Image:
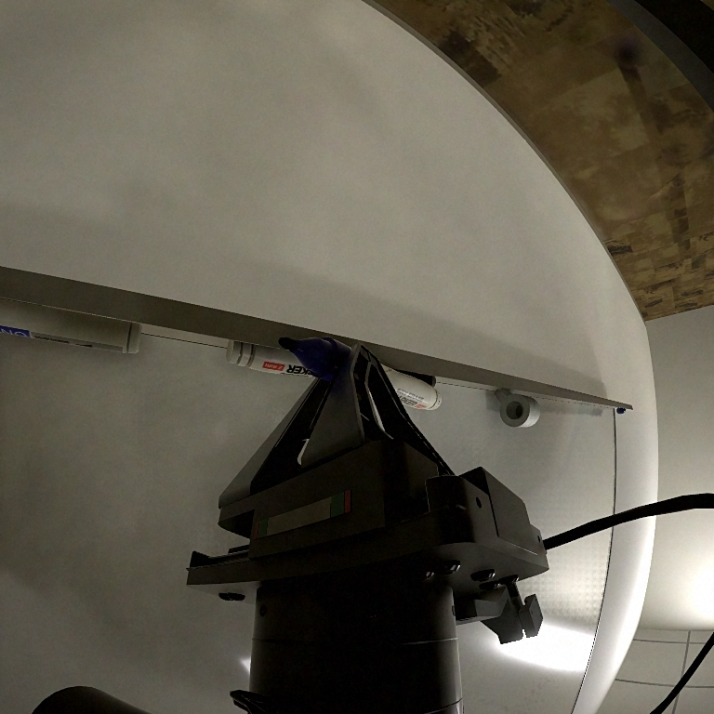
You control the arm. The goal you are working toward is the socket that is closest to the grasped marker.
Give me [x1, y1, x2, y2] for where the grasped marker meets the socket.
[330, 280, 570, 520]
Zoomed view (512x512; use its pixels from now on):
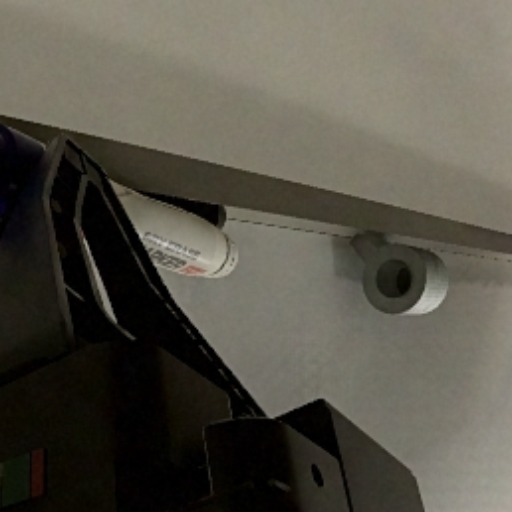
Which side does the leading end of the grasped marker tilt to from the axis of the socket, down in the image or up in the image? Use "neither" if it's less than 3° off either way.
Down
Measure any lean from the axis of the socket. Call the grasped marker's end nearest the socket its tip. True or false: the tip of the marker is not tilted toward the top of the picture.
True
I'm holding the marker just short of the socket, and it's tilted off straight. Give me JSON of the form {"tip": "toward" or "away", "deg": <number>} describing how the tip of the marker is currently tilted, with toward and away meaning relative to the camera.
{"tip": "away", "deg": 7}
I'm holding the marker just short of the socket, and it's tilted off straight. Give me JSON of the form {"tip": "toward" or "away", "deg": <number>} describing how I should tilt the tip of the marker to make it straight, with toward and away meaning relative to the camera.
{"tip": "toward", "deg": 7}
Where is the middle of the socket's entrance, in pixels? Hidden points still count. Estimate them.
(393, 278)
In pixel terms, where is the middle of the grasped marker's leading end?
(219, 256)
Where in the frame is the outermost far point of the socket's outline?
(376, 276)
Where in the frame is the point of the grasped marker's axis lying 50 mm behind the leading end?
(132, 222)
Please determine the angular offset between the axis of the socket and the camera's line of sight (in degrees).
20°
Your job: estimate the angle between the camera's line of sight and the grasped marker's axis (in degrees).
27°
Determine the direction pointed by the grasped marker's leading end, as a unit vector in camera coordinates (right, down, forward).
[0.61, 0.27, 0.75]
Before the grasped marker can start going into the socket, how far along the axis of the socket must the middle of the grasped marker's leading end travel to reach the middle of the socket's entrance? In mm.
Unclear at this size: roughly 145 to 183 mm. A closer look would help.
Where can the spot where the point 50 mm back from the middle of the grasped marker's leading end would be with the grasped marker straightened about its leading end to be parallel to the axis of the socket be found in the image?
(110, 241)
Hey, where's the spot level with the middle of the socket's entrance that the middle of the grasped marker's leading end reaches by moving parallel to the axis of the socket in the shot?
(394, 278)
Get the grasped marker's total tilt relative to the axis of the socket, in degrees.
9°
